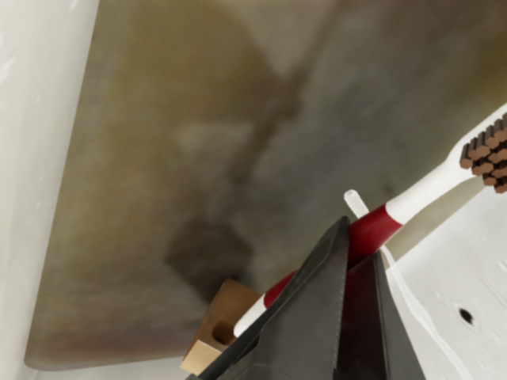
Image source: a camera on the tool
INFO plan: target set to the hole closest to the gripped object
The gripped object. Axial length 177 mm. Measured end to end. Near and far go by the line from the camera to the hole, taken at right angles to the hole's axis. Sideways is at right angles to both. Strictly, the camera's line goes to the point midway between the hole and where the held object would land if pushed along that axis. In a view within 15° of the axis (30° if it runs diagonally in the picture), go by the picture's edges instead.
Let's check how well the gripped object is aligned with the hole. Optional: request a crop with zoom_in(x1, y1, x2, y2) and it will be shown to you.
zoom_in(180, 280, 280, 380)
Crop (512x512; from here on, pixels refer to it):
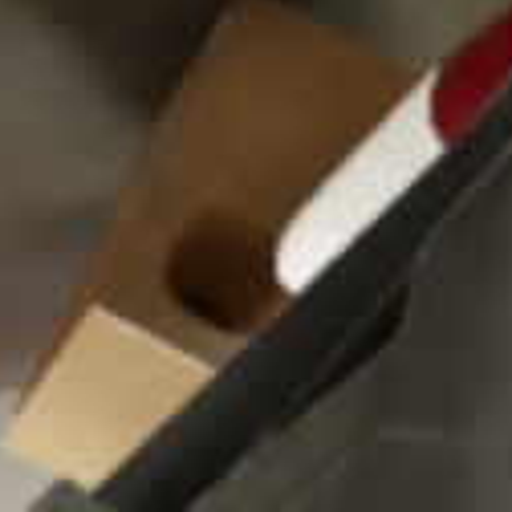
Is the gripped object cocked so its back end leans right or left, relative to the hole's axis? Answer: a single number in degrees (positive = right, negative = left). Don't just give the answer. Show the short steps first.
Leading end at (291, 276)
10 mm back along its center line: (340, 240)
If it were straight, that would be at (326, 232)
The difference has a component of 15.3 px right
At about 10.2 px/mm, that's 15.3 / 10.2 = 1.5 mm
Its back end leans asin(1.5 / 10) = 9° that way, so its leading end points left
=> +9
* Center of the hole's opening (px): (228, 271)
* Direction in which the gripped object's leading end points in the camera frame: [-0.51, 0.58, 0.63]
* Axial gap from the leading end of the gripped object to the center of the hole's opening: 5.8 mm
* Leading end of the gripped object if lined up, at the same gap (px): (247, 246)
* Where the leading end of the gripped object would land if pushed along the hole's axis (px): (271, 300)
